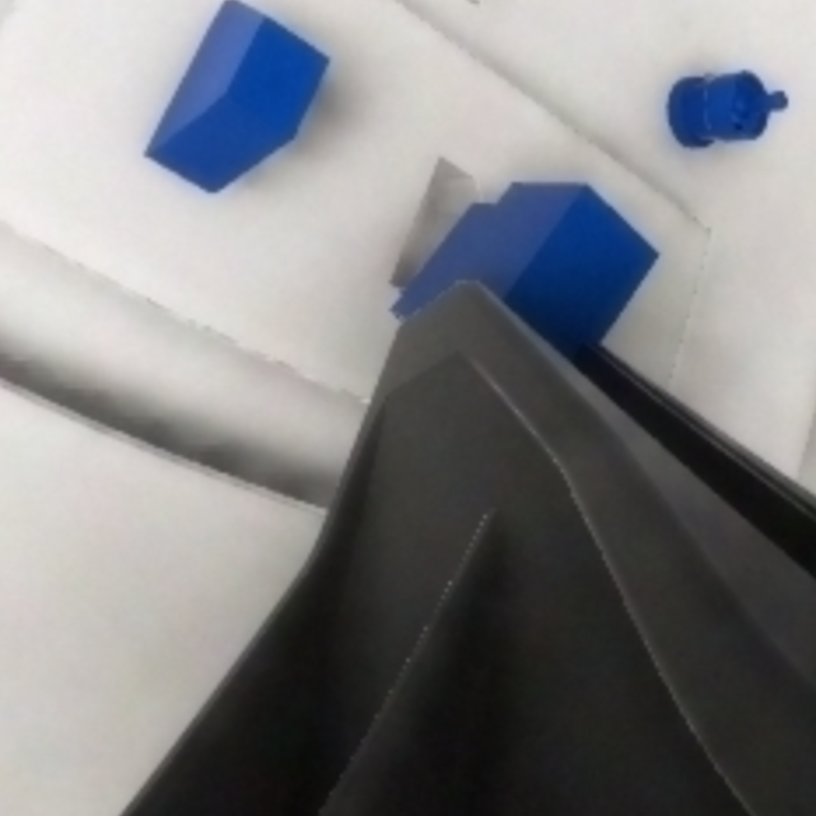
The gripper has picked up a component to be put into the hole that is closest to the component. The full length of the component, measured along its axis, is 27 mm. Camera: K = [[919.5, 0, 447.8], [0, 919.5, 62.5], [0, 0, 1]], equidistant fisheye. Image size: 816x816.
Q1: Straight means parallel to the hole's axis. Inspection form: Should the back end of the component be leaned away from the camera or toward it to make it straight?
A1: The back end should be leaned 13.5° away from the camera.

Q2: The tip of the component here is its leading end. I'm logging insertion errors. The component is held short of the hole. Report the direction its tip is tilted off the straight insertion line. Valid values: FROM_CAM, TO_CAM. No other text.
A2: FROM_CAM

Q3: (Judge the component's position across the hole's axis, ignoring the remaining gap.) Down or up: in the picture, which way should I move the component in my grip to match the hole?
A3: up

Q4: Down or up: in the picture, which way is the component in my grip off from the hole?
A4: down

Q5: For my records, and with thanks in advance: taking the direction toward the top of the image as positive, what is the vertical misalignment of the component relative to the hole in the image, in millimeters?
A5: -5.3 mm

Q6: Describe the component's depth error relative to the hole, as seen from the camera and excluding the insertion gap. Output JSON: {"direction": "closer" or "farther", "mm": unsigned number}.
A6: {"direction": "closer", "mm": 4.7}

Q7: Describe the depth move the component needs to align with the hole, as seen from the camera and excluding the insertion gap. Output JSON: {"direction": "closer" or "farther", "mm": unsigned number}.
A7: {"direction": "farther", "mm": 4.7}

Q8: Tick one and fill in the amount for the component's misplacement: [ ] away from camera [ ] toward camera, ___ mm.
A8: Toward camera, 4.7 mm

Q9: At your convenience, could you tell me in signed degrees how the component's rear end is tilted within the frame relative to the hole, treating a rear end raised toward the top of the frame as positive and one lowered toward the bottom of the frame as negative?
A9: -3.9°

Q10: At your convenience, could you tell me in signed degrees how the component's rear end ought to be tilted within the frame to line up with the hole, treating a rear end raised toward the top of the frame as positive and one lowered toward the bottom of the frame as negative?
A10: +3.9°

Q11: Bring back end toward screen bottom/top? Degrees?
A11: Toward screen top, 3.9°
